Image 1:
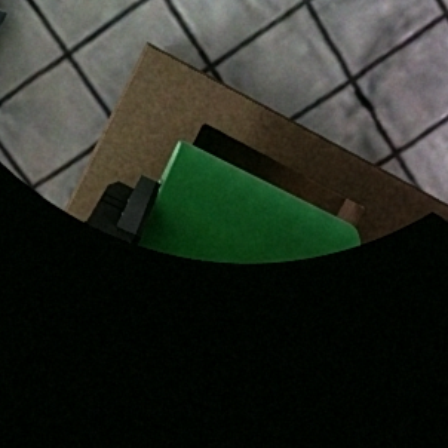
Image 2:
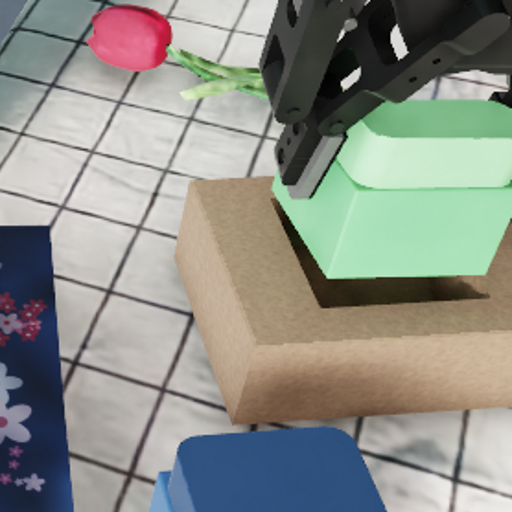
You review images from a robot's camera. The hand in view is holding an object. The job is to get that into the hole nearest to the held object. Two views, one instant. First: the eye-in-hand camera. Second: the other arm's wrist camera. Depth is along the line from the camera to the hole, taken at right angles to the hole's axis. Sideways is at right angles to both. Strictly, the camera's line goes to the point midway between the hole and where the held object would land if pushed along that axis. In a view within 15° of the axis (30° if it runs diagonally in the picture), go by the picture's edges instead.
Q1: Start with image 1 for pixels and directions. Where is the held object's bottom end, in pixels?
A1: (220, 259)
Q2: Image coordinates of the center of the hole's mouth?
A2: (242, 245)
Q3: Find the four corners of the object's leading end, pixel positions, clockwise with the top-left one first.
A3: (179, 139), (338, 217), (259, 372), (99, 302)
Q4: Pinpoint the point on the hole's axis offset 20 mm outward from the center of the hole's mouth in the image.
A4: (244, 261)
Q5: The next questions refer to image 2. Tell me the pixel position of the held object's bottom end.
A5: (373, 230)
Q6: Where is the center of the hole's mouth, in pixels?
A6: (375, 245)
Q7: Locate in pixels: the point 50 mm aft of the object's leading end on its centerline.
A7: (415, 114)
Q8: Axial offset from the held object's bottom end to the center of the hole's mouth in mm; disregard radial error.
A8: 12.8 mm
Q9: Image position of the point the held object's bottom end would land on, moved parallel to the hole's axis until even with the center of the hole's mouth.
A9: (364, 254)
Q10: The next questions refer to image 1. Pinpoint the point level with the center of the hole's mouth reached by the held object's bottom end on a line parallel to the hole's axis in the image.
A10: (221, 248)
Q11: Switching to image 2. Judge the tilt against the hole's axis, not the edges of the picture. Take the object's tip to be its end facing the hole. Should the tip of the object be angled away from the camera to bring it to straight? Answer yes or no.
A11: yes
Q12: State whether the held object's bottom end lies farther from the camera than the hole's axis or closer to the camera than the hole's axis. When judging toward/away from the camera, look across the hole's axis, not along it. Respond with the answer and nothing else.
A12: closer
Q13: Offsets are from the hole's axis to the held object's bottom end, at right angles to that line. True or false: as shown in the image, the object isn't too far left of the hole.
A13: False
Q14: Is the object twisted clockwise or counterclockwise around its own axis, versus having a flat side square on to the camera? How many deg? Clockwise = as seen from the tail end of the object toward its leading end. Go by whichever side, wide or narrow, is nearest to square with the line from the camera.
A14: counterclockwise, 32°
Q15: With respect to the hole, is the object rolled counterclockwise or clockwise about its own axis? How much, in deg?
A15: counterclockwise, 1°
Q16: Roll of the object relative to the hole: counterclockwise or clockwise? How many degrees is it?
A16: counterclockwise, 1°
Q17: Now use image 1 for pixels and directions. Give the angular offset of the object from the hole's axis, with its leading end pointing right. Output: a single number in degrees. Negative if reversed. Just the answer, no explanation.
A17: -6
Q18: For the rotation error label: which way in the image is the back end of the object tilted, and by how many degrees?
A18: Right, 6°
